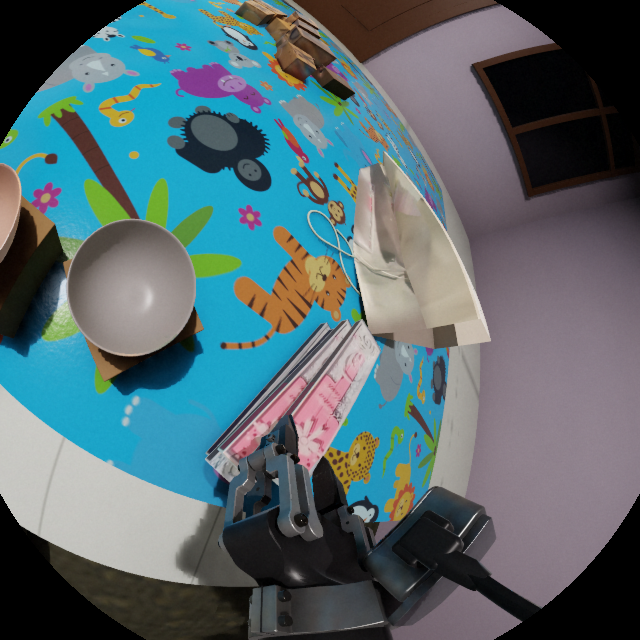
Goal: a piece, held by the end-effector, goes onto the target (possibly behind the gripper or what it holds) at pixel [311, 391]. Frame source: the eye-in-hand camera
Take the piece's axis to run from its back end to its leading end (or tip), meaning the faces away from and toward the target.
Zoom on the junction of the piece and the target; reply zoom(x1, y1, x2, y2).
zoom(100, 270, 410, 580)
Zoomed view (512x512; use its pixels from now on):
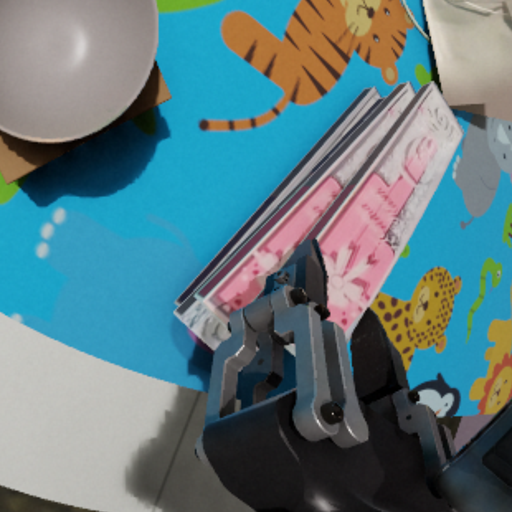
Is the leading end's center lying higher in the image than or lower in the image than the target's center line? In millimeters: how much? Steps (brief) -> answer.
Leading end at (379, 201), target at (349, 201)
Gap along the axis ≈ 15.1 mm
Pushed straight on, it lands at (360, 200)
Its miss has a component of 1.1 px toward the top of the picture
Scale that way ≈ 1.63 px/mm
Offset = 1.1 / 1.63 = 0.7 mm
So: Higher, 0.7 mm
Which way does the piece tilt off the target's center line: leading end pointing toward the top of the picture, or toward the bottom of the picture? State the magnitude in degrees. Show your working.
Leading end at (379, 201)
10 mm back along its center line: (391, 199)
If it were straight, that would be at (392, 202)
The difference has a component of 2.9 px toward the top of the picture
At about 1.72 px/mm, that's 2.9 / 1.72 = 1.7 mm
Its back end leans asin(1.7 / 10) = 10° that way, so its leading end points toward the bottom of the picture
So: Down, 10 deg
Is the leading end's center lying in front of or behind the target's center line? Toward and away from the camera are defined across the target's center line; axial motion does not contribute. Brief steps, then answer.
Leading end at (379, 201), target at (349, 201)
Gap along the axis ≈ 15.1 mm
Pushed straight on, it lands at (360, 200)
Its miss has a component of 11.7 px away from the viewer
Scale that way ≈ 1.18 px/mm
Offset = 11.7 / 1.18 = 9.9 mm
So: Behind
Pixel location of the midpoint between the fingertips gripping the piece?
(334, 276)
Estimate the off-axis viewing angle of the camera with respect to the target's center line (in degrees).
44 deg
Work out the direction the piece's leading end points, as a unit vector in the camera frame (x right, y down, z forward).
[-0.70, 0.33, 0.63]
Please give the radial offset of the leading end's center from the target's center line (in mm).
10.0 mm
